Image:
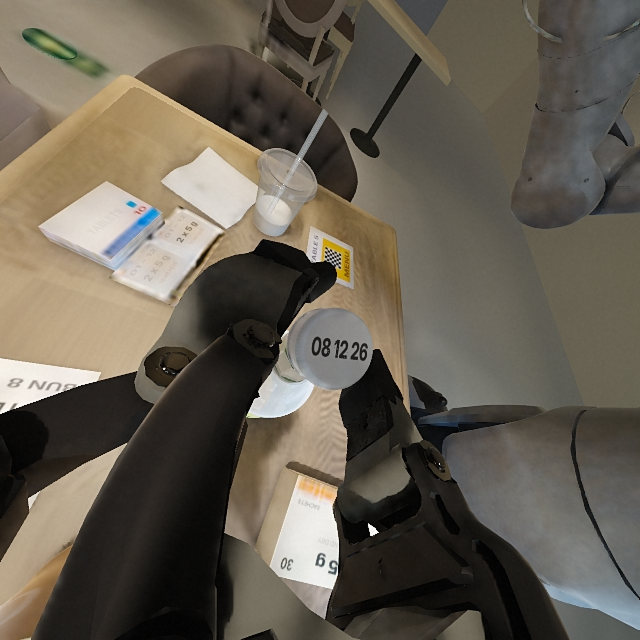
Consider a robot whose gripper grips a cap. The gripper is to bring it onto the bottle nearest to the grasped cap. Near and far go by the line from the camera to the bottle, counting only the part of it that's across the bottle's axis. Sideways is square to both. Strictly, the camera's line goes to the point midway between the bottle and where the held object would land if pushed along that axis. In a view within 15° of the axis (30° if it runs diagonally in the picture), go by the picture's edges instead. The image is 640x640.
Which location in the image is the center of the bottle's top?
(306, 350)
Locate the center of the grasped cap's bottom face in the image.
(321, 344)
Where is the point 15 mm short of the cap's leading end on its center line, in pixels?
(332, 347)
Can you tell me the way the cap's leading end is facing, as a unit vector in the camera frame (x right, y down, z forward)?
[-0.28, 0.03, 0.96]
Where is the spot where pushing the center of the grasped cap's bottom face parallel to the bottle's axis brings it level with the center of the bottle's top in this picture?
(307, 352)
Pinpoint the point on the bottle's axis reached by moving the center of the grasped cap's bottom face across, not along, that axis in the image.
(320, 342)
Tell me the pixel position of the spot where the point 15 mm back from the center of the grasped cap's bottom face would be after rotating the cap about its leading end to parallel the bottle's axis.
(338, 334)
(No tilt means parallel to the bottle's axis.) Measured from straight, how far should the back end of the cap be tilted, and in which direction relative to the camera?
20°, away from the camera
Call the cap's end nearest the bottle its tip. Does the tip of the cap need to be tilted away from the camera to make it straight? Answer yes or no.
no
